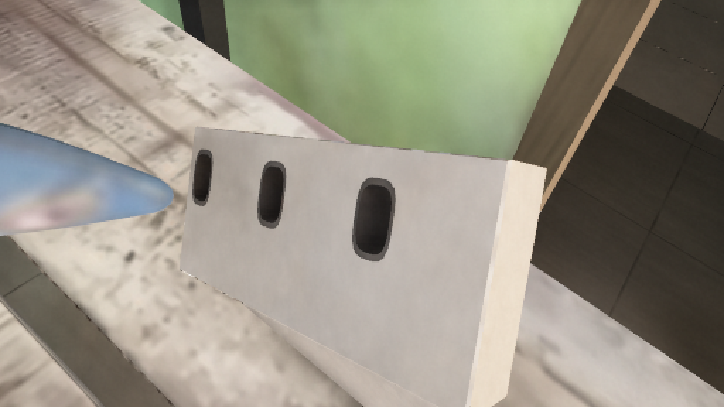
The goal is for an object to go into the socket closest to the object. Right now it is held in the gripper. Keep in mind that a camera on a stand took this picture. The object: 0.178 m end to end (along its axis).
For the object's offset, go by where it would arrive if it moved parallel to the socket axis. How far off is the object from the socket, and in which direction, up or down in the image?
1.6 mm down
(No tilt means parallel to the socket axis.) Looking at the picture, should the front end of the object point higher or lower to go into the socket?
higher
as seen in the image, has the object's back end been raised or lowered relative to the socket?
it's been raised.
